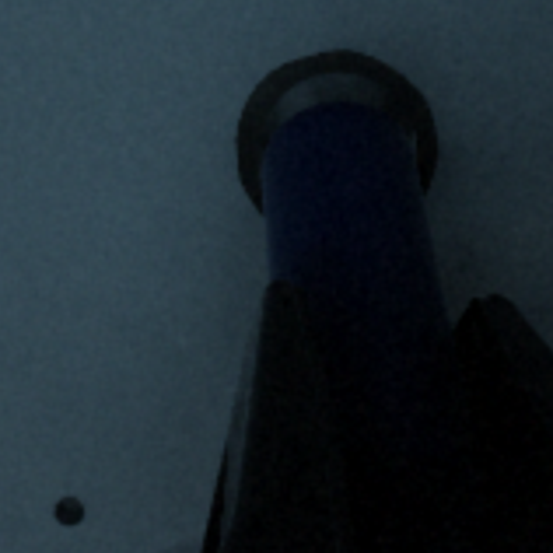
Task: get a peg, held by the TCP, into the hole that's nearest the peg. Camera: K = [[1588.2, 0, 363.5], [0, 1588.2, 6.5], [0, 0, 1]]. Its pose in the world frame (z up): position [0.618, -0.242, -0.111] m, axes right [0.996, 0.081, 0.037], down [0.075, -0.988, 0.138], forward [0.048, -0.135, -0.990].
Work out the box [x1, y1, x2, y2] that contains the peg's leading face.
[260, 98, 413, 226]
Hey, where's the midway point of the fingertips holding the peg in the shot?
(370, 310)
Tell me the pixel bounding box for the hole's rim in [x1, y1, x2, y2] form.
[259, 73, 416, 226]
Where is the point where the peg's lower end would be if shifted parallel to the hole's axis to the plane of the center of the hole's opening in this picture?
(336, 151)
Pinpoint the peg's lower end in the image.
(337, 163)
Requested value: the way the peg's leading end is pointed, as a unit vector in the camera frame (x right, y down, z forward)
[-0.10, -0.48, 0.87]
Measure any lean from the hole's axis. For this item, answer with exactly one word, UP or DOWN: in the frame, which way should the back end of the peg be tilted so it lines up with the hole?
UP
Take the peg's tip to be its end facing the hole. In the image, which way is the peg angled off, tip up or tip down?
Tip up
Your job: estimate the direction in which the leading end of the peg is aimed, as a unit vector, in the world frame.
[-0.09, 0.35, -0.93]
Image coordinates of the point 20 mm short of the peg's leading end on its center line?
(355, 284)
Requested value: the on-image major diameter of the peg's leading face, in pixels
153
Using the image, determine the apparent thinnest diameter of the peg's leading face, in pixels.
126
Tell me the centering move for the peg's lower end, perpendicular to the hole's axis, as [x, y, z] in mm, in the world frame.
[0.2, 0.1, 0.0]
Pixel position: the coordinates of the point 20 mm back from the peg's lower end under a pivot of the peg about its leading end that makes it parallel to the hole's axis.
(341, 214)
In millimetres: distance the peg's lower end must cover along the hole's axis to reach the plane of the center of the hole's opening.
Unclear when looking along the axis: roughly 0 to 12 mm. A look from the side would help.
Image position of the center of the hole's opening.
(338, 150)
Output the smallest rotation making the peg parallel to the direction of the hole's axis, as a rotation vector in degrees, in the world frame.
[-20, -5, 0]
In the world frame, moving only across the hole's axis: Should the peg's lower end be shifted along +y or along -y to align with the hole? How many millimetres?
0.1 mm +y
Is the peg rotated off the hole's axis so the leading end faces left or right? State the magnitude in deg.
4 deg left
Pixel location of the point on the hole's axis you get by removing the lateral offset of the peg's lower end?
(339, 163)
